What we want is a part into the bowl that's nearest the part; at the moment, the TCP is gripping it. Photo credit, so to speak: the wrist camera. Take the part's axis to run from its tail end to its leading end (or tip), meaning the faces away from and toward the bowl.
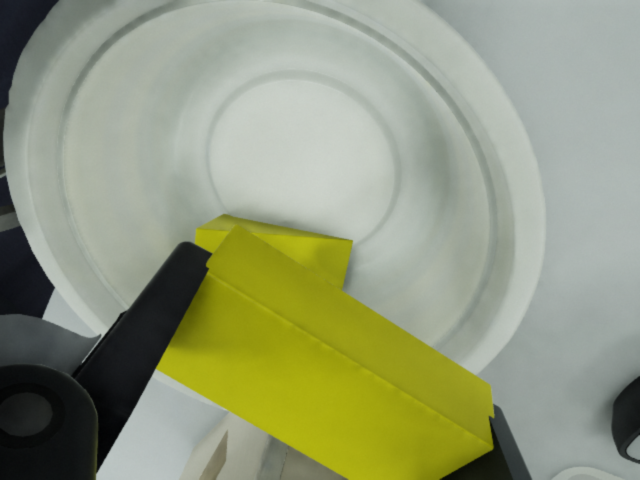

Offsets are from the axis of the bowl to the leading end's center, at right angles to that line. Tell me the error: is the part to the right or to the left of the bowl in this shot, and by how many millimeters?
To the right, 25 millimeters

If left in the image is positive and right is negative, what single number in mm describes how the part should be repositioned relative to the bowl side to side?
+25 mm

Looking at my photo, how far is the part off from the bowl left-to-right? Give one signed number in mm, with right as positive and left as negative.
+25 mm

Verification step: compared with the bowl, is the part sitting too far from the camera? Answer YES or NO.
NO

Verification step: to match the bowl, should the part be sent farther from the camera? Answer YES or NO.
YES
